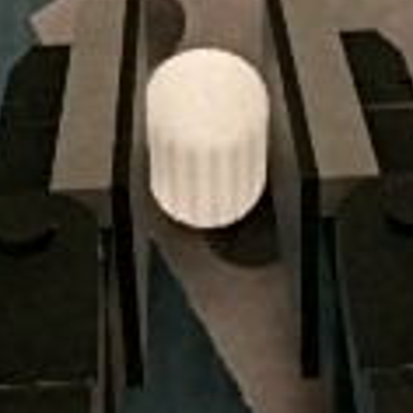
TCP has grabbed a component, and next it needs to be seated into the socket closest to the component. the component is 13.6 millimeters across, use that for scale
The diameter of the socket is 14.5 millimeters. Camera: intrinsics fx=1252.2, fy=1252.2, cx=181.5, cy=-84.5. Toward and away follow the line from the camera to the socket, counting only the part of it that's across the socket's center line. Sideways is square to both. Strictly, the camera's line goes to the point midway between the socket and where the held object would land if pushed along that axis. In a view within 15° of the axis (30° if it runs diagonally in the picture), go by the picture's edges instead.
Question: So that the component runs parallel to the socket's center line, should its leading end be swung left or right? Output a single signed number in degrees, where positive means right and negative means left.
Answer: 16.7
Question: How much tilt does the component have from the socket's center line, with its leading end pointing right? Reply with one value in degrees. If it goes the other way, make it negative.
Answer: -16.7
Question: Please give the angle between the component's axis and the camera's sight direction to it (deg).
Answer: 30.5
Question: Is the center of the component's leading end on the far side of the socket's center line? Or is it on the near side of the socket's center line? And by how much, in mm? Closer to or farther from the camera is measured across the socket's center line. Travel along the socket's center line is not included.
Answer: 5 mm to the far side
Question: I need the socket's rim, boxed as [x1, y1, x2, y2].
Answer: [201, 157, 316, 267]
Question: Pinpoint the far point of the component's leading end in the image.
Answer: [181, 137]
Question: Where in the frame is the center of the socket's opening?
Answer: [258, 211]
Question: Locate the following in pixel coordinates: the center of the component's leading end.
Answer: [207, 180]
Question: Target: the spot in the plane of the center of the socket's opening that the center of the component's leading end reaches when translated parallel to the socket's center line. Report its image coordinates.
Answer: [219, 198]
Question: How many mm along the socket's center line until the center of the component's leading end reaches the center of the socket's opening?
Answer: 4 mm
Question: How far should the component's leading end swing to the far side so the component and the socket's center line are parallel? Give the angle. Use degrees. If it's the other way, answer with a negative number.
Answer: -10.0
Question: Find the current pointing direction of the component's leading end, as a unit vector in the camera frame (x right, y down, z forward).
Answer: [0.03, 0.67, 0.74]
